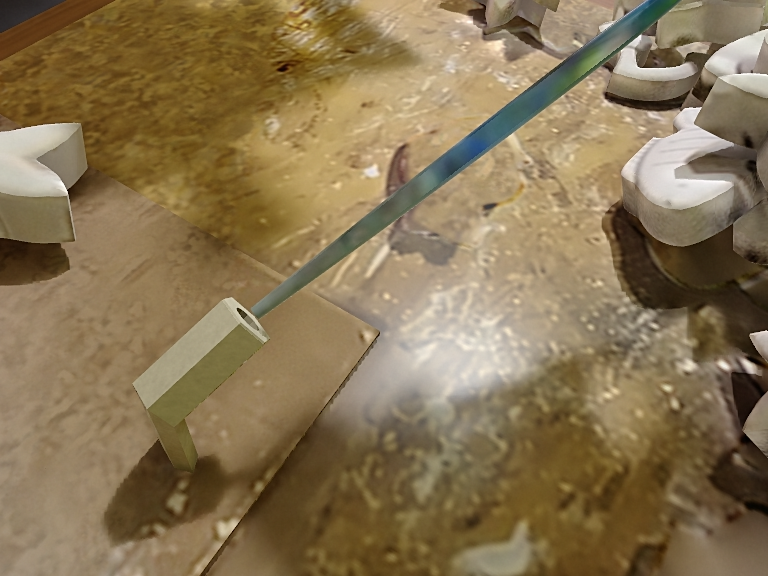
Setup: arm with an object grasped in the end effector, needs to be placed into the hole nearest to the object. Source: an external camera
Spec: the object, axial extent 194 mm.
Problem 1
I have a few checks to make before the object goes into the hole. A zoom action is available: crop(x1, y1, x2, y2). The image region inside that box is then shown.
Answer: crop(200, 210, 350, 360)
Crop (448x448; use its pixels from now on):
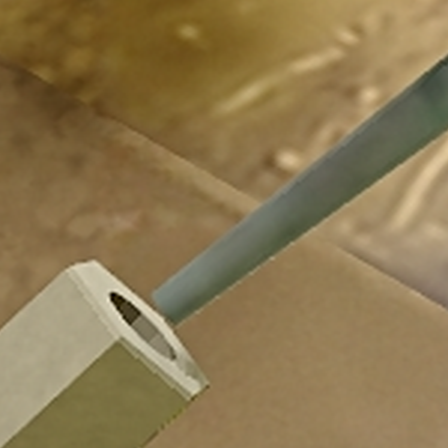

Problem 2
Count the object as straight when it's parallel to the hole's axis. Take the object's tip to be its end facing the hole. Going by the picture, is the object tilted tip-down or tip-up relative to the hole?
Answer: tip-up

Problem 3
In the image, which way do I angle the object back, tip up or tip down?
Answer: Tip down

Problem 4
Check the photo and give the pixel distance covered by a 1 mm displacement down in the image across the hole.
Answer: 11.8

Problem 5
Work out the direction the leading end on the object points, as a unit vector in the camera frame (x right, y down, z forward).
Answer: [-0.79, 0.61, -0.03]

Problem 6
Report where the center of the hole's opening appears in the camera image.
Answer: (143, 326)

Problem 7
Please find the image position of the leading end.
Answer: (164, 310)

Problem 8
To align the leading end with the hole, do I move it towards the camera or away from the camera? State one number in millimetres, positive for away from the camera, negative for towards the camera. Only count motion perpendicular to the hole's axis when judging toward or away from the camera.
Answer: +2

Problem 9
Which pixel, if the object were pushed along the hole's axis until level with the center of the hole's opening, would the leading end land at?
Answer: (142, 330)

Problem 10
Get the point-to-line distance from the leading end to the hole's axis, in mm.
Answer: 2 mm
